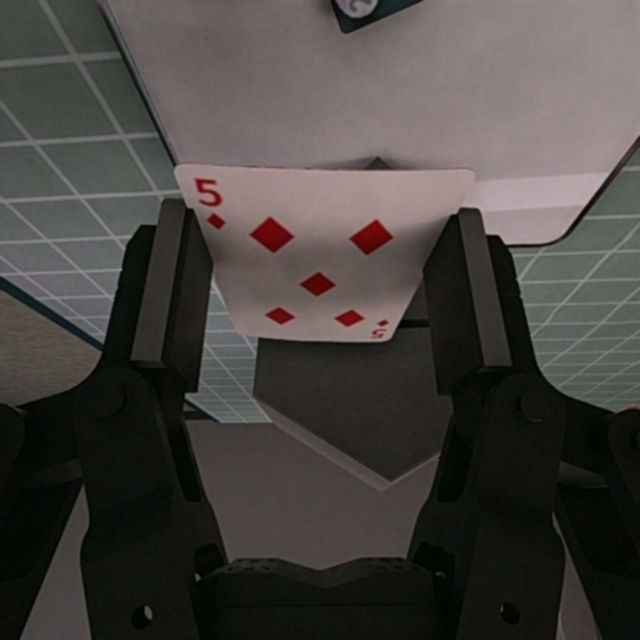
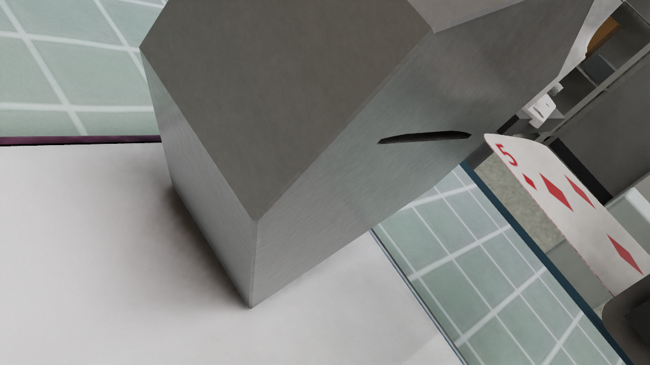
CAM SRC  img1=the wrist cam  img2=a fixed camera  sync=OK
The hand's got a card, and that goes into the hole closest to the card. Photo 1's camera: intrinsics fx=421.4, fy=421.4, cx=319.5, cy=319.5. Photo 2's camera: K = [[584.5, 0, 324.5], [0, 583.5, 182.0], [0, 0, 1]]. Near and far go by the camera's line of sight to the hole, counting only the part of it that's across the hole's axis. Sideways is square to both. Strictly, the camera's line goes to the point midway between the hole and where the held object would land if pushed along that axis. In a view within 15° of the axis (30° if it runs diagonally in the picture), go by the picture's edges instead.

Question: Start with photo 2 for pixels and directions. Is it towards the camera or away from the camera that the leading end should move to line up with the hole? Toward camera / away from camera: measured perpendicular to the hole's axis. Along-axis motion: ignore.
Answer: Towards

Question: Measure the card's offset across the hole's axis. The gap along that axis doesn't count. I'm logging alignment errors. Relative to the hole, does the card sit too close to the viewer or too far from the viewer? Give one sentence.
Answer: It sits too far from the viewer.

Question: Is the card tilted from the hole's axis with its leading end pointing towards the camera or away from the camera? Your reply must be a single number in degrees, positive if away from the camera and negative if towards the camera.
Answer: +6.9

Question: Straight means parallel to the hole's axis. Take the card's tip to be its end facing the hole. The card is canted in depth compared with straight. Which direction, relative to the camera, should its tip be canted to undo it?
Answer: Toward the camera
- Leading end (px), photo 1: [313, 339]
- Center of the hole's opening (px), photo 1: [384, 324]
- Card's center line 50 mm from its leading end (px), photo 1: [319, 269]
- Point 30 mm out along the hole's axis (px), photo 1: [391, 286]
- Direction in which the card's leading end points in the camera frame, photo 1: [-0.05, 0.40, 0.92]
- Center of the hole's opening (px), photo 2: [433, 136]
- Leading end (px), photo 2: [519, 139]
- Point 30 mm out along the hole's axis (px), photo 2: [505, 222]
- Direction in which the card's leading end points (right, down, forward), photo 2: [-0.50, -0.76, 0.42]
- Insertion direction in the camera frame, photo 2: [-0.56, -0.77, 0.31]
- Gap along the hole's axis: 11.3 mm
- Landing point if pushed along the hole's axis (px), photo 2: [494, 111]
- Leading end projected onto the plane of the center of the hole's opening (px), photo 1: [315, 350]
